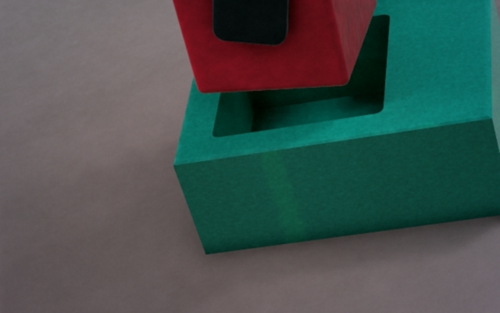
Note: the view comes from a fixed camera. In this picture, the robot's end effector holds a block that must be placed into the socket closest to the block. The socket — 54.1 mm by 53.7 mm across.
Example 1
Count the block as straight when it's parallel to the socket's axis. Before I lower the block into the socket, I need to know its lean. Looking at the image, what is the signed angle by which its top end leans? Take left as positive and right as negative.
-2.6°

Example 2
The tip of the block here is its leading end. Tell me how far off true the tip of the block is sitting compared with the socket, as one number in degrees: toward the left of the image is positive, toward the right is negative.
2.6°

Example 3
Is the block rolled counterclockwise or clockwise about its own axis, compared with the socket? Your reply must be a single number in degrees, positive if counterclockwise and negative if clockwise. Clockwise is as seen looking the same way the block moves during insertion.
-7.5
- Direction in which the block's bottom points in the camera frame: [0.22, 0.82, 0.53]

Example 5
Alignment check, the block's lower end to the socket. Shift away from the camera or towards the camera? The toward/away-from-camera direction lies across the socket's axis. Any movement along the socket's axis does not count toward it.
Towards

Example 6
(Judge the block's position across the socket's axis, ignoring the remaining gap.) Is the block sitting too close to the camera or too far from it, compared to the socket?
Too far

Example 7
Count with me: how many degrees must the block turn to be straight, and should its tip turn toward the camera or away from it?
2.8 degrees, away from the camera.

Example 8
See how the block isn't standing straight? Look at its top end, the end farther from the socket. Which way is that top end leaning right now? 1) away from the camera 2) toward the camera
1
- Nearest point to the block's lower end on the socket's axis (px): (297, 53)
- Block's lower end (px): (290, 50)

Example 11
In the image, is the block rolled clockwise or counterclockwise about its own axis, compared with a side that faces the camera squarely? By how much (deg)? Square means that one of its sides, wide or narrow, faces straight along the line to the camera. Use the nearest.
Clockwise, 20.1 degrees
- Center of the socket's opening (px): (303, 74)
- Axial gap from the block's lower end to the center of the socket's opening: 8.1 mm
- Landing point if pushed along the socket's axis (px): (296, 71)
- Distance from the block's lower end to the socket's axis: 3.4 mm
